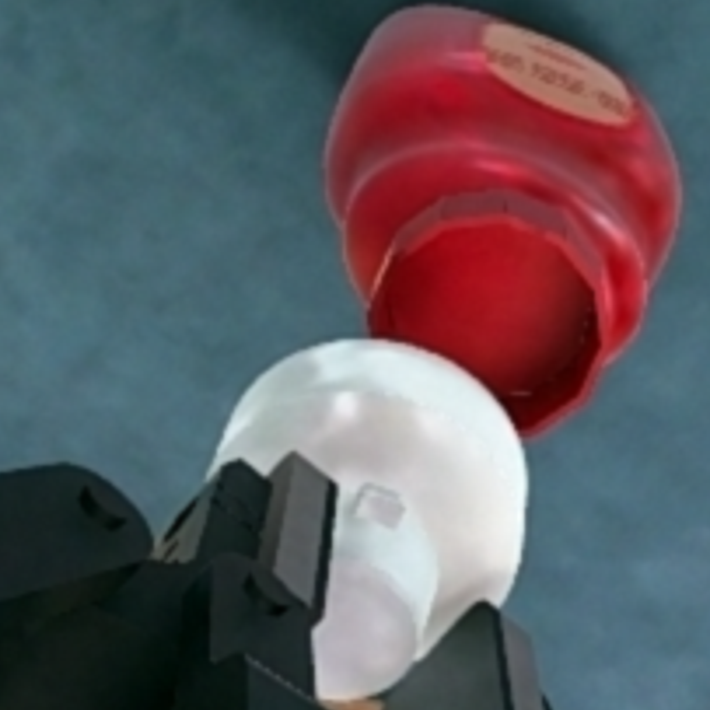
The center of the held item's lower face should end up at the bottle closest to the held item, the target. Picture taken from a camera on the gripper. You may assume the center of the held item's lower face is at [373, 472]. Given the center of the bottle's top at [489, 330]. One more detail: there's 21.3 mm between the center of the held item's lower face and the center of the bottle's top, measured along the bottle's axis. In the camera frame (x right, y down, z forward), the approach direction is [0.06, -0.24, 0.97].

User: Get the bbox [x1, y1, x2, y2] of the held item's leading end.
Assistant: [223, 337, 526, 599]
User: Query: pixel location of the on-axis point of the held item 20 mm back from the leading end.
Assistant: [352, 560]
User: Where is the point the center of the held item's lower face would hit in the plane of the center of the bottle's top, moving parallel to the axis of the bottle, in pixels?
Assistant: [387, 410]
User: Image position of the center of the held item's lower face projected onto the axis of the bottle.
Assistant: [485, 386]
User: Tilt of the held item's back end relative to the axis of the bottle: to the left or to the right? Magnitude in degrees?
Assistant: 1 deg left
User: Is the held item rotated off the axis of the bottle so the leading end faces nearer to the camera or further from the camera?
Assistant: nearer
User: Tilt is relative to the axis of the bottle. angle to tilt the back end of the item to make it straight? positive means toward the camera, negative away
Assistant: +8°
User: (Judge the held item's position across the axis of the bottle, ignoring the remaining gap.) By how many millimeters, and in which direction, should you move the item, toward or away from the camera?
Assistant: 14.9 mm toward the camera
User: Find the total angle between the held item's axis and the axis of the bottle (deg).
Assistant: 8
